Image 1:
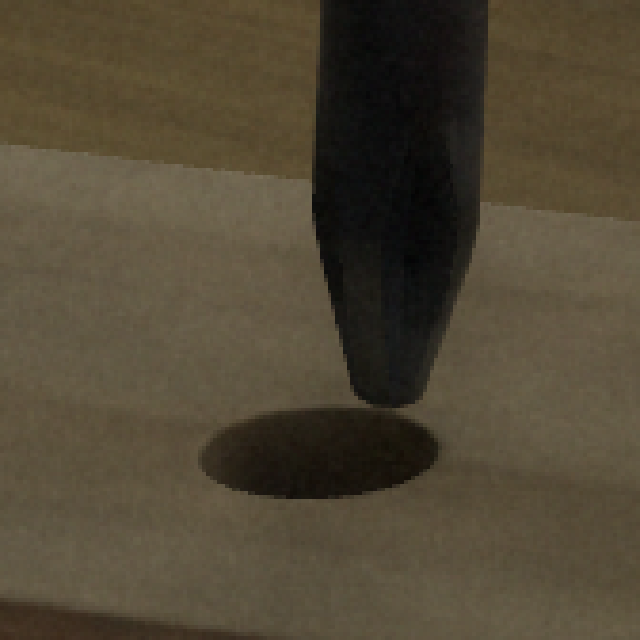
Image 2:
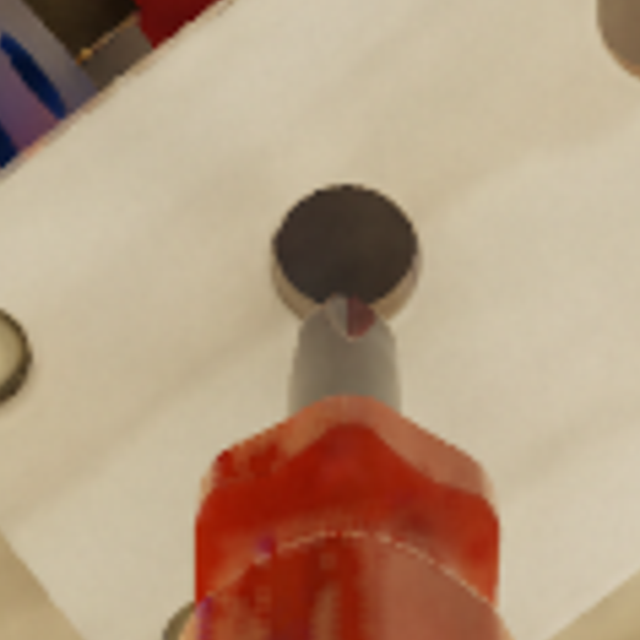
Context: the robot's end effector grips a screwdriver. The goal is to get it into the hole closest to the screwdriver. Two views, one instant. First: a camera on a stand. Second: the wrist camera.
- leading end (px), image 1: [388, 400]
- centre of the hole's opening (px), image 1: [318, 451]
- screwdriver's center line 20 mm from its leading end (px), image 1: [400, 92]
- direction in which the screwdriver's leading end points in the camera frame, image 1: [-0.03, 0.93, 0.36]
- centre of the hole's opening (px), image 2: [345, 259]
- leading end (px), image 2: [343, 314]
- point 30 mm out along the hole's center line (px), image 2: [348, 342]
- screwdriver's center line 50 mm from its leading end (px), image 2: [345, 530]
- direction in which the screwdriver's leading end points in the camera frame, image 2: [-0.01, -0.13, 0.99]
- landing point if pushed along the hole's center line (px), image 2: [343, 308]
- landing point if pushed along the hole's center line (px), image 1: [389, 436]
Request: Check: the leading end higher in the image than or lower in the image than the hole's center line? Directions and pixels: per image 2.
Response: lower
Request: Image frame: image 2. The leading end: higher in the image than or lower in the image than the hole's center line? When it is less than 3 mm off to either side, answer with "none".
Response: lower
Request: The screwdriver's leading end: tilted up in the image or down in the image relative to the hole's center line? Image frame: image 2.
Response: up
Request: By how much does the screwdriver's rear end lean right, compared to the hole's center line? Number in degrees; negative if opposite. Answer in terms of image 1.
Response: 5
